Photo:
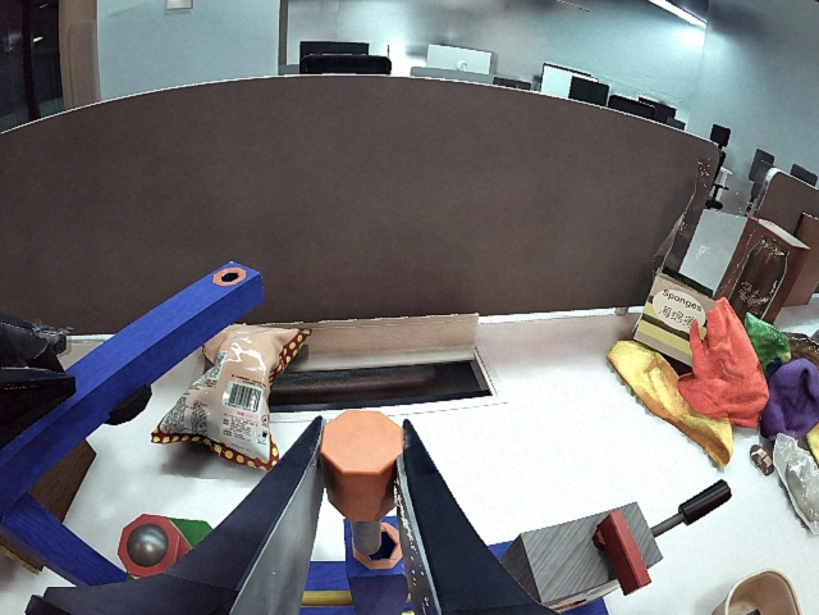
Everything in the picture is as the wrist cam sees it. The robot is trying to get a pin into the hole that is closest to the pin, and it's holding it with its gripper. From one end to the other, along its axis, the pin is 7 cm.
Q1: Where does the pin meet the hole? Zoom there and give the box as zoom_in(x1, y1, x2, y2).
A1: zoom_in(290, 480, 420, 610)
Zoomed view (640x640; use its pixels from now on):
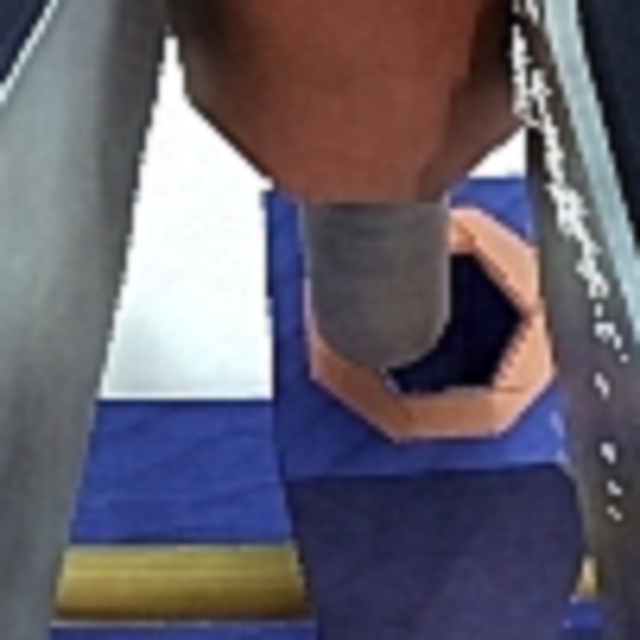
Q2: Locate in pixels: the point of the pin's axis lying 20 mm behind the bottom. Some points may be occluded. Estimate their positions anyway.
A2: (374, 227)
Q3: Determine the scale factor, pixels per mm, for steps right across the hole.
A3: 12.9
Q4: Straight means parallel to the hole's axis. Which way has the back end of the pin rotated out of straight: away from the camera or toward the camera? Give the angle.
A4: Away from the camera, 2°
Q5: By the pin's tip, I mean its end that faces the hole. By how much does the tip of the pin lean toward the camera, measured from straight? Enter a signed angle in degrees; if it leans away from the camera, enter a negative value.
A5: 2°
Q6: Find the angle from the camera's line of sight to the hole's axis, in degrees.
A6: 20
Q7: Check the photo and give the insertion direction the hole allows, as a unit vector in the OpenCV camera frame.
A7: [-0.07, 0.81, 0.58]
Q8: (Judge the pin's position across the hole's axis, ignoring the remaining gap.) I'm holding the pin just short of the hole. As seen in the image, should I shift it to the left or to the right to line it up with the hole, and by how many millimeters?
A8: To the right, 4.2 mm
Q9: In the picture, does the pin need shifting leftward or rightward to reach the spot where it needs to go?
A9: It needs shifting rightward.
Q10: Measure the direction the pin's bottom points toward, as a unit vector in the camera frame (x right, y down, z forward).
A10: [-0.06, 0.83, 0.55]
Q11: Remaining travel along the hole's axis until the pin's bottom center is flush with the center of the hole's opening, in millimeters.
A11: 4.0 mm
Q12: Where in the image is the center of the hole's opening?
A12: (436, 321)
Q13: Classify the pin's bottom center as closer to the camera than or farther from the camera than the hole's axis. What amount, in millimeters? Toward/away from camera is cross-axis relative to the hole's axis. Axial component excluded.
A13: 2.5 mm closer
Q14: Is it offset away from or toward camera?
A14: Toward
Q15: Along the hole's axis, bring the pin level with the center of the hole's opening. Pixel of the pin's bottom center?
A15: (381, 349)
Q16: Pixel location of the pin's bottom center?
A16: (381, 332)
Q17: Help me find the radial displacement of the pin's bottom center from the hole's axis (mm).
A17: 4.9
